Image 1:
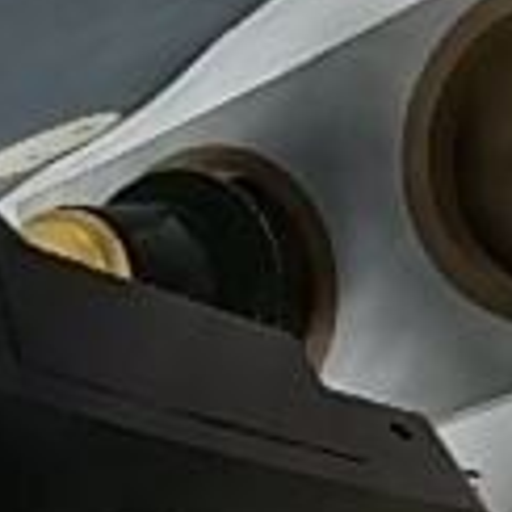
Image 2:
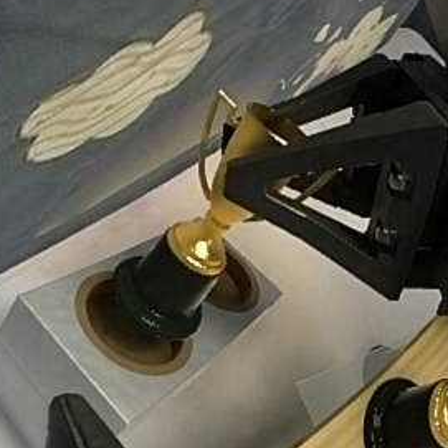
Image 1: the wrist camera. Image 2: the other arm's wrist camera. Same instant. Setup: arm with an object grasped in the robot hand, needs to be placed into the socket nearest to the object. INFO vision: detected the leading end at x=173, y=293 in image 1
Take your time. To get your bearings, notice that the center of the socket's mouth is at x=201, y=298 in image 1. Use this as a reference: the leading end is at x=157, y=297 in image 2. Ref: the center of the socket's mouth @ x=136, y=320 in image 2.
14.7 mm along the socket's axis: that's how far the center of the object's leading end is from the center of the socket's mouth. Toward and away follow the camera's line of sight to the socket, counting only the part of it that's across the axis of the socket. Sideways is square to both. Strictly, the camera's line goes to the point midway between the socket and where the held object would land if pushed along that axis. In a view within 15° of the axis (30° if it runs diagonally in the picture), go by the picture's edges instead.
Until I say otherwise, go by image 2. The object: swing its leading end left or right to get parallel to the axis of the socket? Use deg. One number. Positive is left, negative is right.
-2

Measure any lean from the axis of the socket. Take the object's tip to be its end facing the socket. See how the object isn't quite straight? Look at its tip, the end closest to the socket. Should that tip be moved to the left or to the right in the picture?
Right

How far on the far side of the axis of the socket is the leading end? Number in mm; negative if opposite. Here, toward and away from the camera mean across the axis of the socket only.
3.8

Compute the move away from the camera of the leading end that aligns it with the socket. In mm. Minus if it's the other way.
-3.8
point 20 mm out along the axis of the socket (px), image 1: x=138, y=295
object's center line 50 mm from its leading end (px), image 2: x=219, y=217
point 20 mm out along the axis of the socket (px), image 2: x=157, y=291
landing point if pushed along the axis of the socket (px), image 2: x=142, y=318
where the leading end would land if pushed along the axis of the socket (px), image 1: x=218, y=295
